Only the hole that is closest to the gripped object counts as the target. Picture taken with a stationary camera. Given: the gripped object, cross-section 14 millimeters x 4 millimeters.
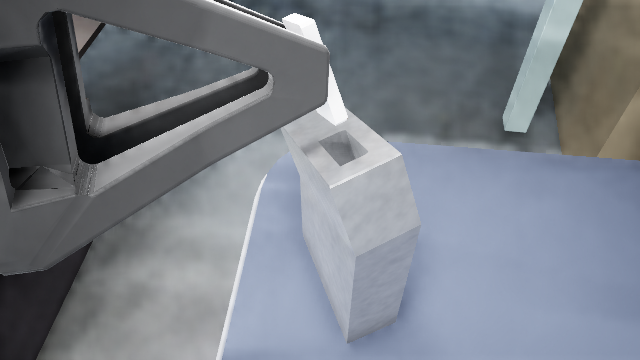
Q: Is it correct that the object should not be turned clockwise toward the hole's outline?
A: No
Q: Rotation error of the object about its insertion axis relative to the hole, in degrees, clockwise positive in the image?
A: -4
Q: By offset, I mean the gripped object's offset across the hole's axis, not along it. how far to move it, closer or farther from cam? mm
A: closer, 2 mm
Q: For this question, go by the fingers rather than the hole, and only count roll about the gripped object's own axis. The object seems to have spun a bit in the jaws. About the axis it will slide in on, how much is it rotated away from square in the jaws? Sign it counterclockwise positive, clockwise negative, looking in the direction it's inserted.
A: 5°
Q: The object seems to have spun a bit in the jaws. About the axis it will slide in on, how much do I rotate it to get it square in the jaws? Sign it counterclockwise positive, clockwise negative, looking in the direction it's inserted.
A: -5°
